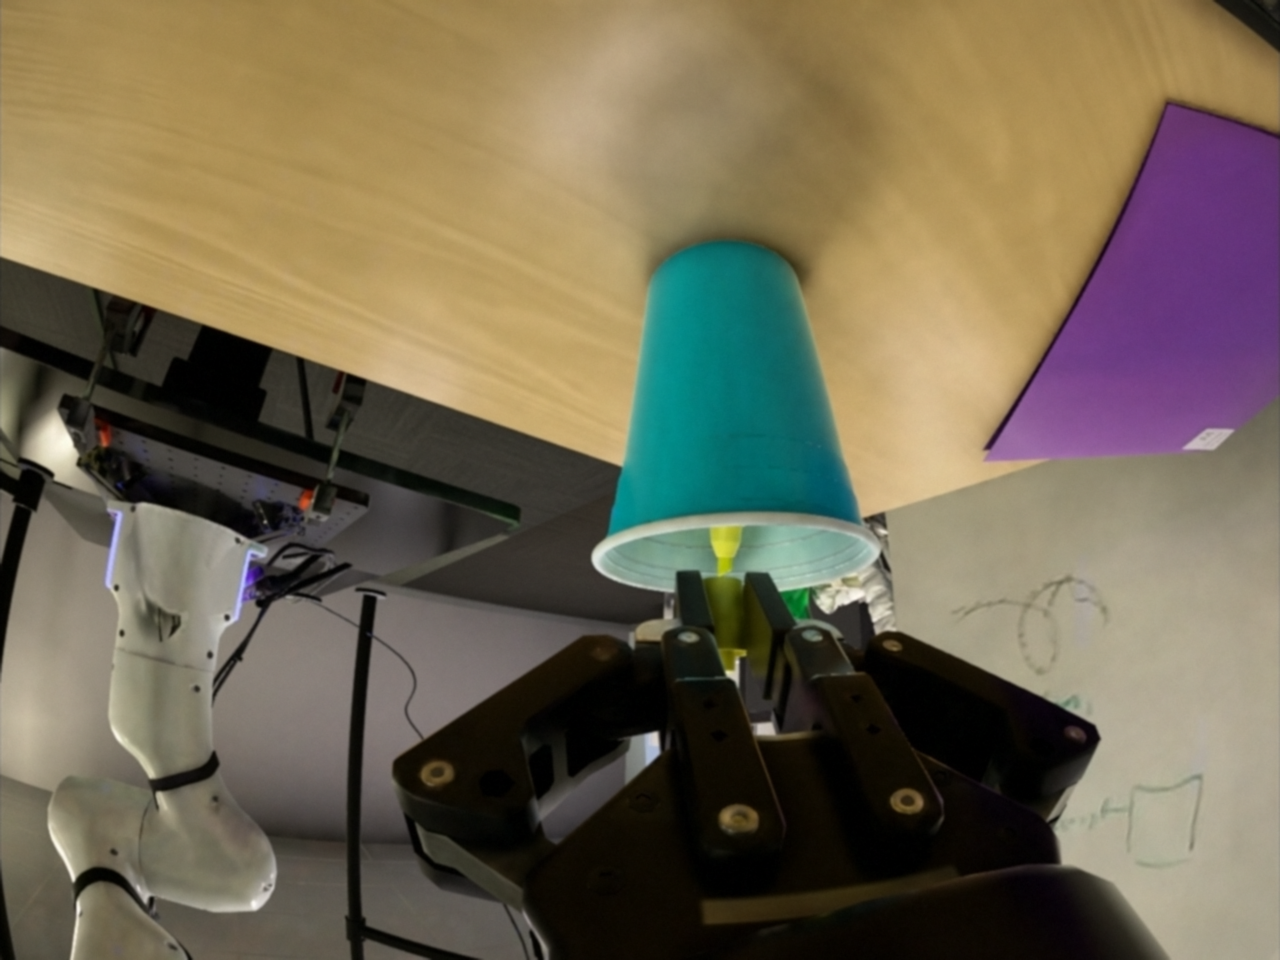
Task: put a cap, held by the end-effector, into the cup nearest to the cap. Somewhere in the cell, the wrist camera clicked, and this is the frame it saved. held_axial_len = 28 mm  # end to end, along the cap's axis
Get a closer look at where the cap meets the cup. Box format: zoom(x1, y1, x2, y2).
zoom(450, 330, 980, 860)
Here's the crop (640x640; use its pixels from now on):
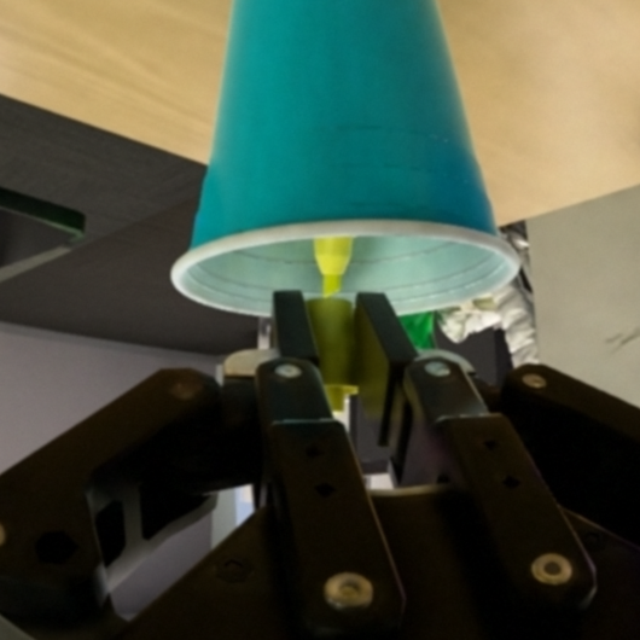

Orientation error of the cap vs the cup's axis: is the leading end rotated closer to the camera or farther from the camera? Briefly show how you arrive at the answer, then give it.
If it were straight, the cap would be seen about 78° from end-on
It's seen about 75° from end-on
Its tail end leans 78 - 75 = 3° closer to the camera, so its leading end points farther from the camera
=> farther

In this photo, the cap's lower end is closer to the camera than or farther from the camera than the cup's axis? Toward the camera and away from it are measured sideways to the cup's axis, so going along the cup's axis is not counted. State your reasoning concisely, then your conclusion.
Leading end at [324, 305], cup at [346, 287]
Gap along the axis ≈ 7.4 mm
Pushed straight in, it lands at [324, 277]
Its miss has a component of 10.4 px closer to the camera
Scale that way ≈ 0.89 px/mm
Offset = 10.4 / 0.89 = 11.7 mm
=> closer

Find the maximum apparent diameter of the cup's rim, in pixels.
329

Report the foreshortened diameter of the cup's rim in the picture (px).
80

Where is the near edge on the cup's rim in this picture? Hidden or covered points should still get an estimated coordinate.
[348, 236]

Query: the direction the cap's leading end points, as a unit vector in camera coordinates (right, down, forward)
[0.02, -0.90, 0.43]

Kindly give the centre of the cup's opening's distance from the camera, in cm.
18.9 cm
